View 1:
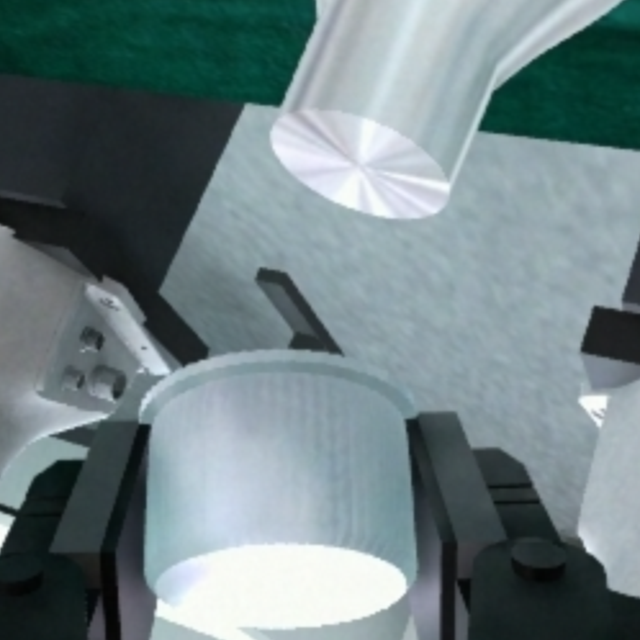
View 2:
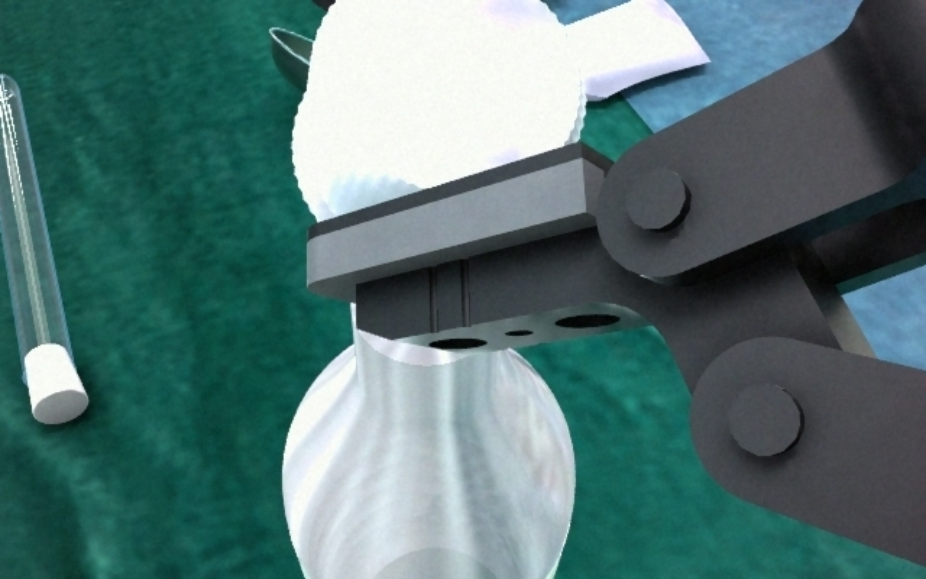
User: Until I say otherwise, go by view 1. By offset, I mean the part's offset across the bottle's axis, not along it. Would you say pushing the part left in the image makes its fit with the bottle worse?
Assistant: No
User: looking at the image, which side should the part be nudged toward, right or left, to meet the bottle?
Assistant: left
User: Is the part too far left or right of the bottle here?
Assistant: right
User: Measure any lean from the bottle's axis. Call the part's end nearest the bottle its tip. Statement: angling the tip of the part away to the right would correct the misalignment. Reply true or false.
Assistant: true
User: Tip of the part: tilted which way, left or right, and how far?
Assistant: 20° to the left
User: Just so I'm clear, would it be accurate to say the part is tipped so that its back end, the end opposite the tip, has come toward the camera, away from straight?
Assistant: Yes
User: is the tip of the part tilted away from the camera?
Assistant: yes
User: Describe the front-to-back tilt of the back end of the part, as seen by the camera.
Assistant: Leaning toward the camera
